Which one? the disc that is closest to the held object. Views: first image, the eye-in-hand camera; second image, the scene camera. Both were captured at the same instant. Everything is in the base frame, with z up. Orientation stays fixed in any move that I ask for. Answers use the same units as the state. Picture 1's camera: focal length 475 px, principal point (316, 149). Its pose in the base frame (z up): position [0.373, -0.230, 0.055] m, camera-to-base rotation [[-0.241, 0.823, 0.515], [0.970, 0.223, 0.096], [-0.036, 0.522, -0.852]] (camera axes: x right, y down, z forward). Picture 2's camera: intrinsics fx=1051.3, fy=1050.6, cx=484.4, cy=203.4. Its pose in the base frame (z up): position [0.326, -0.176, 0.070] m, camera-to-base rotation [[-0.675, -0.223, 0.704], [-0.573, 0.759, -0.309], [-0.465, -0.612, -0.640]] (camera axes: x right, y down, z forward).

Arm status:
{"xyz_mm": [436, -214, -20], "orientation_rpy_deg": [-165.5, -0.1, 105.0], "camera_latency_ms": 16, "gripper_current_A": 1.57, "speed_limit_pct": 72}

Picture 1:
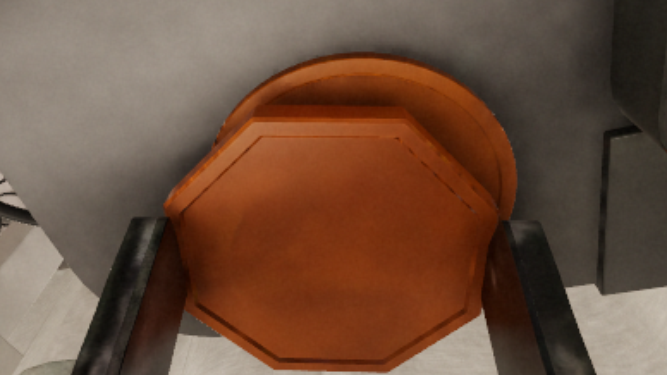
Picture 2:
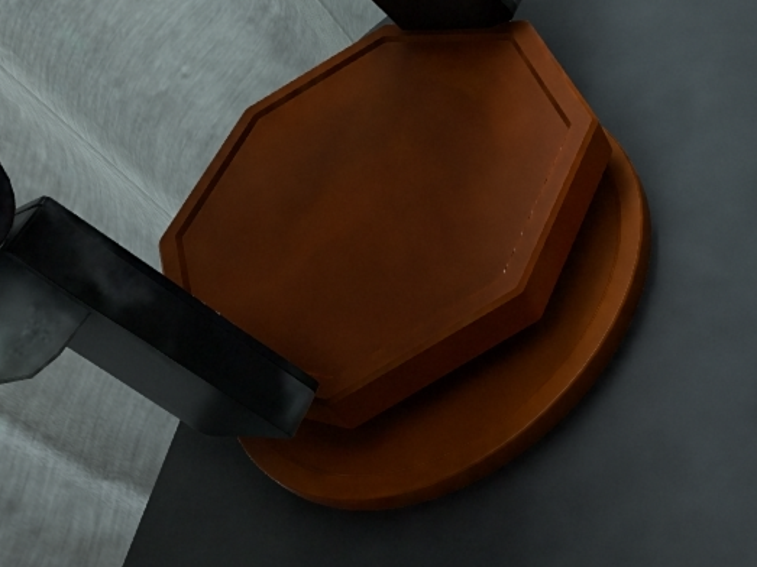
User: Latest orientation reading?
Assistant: [-165.5, -0.1, 105.0]
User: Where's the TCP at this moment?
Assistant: [436, -214, -20]
